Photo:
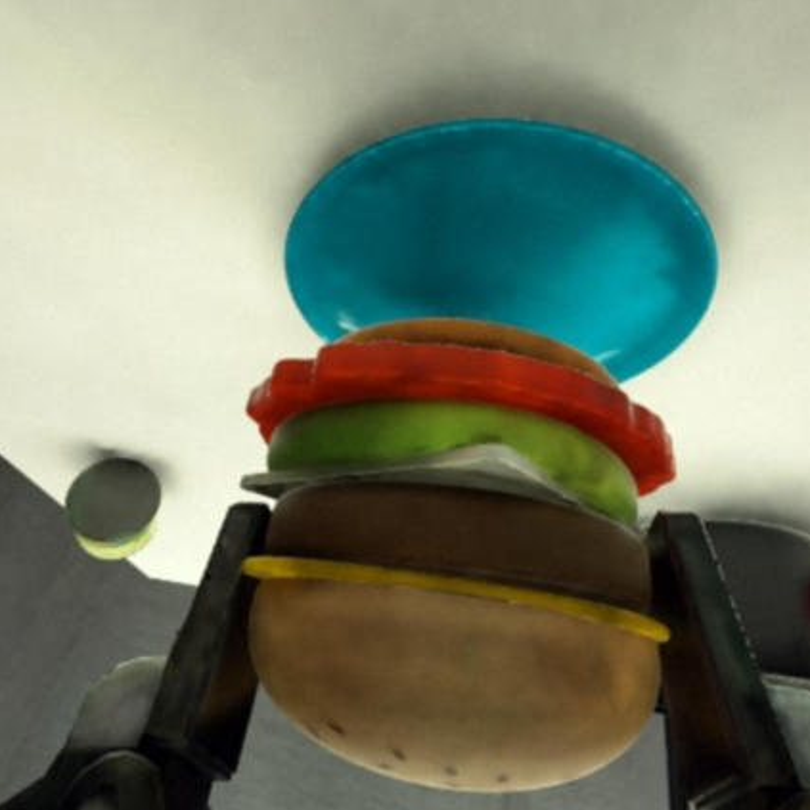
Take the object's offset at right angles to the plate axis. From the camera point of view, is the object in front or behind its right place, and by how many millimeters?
In front, 4.4 mm

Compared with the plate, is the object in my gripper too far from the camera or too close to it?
It's too close to the camera.

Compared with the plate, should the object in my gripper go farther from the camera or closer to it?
It should go farther from the camera.

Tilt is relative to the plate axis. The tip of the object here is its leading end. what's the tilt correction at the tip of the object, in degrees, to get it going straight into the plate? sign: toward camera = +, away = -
-6°

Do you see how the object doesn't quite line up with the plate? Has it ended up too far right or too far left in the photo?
It's ended up too far left.

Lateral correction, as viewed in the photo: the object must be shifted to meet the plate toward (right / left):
Right

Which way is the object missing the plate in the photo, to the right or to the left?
It's missing it to the left.
